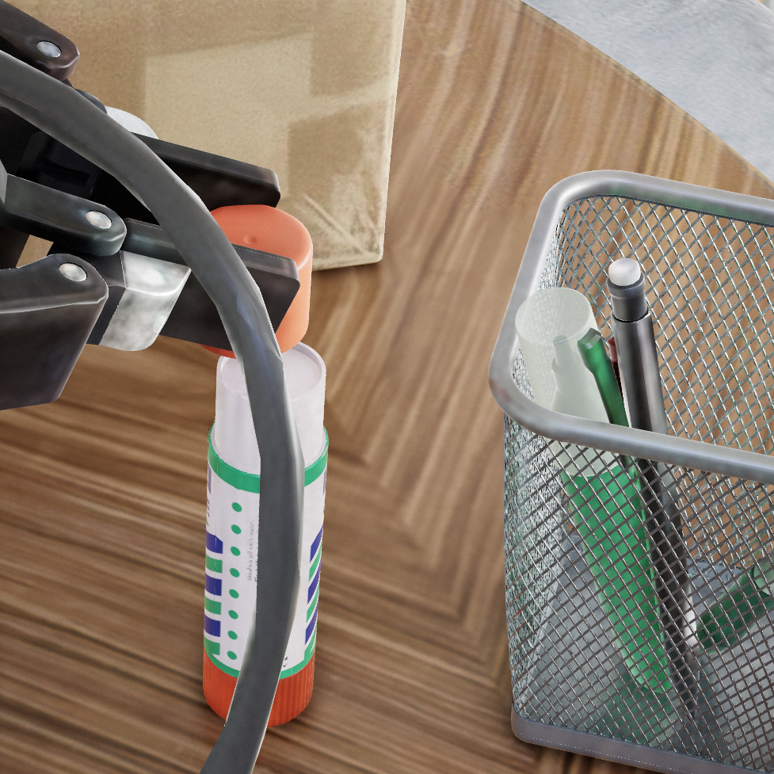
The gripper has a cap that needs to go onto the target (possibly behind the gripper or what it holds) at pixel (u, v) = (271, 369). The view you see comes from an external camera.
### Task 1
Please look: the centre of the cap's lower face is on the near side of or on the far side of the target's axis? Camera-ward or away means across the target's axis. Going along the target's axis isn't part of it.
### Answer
far side
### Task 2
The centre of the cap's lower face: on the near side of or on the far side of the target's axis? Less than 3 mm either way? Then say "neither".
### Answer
neither
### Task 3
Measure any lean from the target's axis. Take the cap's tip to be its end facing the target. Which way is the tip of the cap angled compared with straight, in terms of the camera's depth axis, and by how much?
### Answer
Away from the camera, 3°
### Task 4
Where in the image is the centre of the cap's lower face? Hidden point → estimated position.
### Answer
[246, 319]
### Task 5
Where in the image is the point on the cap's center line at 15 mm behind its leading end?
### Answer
[248, 264]
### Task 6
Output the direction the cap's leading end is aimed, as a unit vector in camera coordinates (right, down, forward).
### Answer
[-0.08, 0.73, 0.67]
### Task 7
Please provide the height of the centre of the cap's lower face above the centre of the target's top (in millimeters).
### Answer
12.2
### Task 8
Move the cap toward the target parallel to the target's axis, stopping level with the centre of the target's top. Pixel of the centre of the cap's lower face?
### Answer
[244, 364]
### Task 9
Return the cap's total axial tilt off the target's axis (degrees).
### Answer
3
